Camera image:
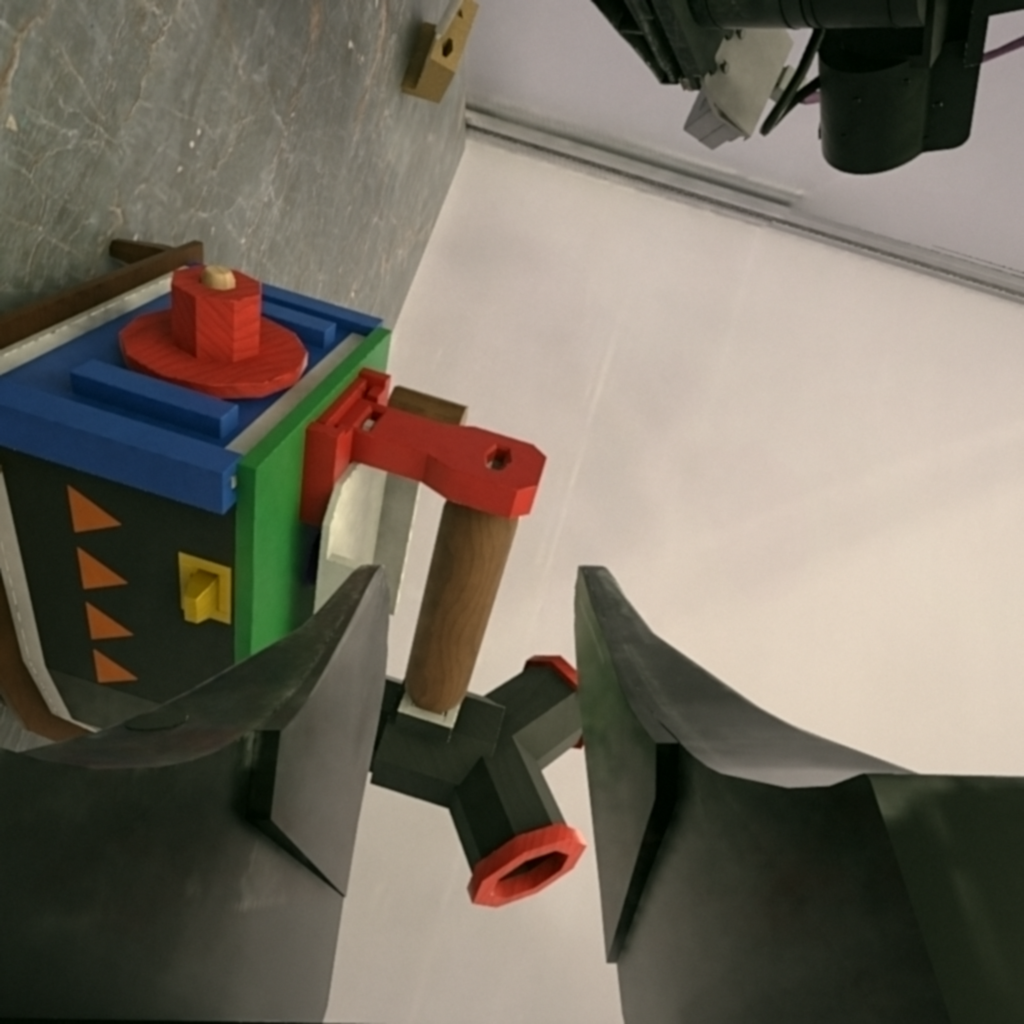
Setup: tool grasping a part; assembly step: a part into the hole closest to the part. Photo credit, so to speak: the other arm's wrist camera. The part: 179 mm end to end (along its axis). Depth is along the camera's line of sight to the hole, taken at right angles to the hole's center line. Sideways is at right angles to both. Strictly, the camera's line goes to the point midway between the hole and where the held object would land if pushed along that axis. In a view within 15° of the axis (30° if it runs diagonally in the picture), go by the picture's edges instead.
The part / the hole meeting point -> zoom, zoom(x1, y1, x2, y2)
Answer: zoom(390, 0, 490, 100)
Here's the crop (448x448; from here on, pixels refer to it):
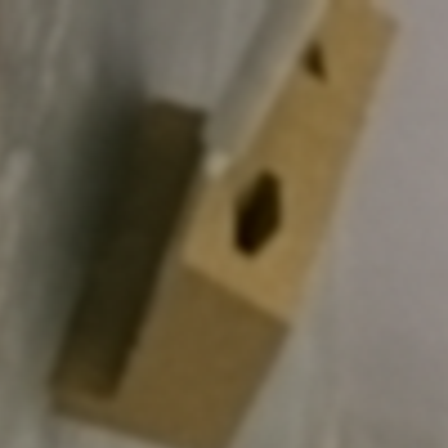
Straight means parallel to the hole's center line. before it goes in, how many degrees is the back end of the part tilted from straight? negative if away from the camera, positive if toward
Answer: +13°
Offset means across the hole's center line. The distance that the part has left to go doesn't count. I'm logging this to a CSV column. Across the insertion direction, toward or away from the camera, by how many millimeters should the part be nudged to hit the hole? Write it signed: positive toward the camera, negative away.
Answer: 4
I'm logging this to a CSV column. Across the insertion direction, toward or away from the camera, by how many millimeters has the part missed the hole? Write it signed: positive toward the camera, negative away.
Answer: -4
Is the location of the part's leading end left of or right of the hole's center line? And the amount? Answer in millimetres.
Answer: 10 mm left
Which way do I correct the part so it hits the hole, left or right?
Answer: right
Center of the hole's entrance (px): (257, 213)
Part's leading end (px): (219, 147)
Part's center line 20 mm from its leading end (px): (247, 94)
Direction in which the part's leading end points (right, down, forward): [-0.32, -0.20, 0.93]
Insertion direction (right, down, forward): [-0.38, 0.01, 0.93]
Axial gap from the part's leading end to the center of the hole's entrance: 3 mm
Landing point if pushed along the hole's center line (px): (214, 159)
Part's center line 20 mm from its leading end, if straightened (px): (255, 67)
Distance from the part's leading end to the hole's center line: 10 mm
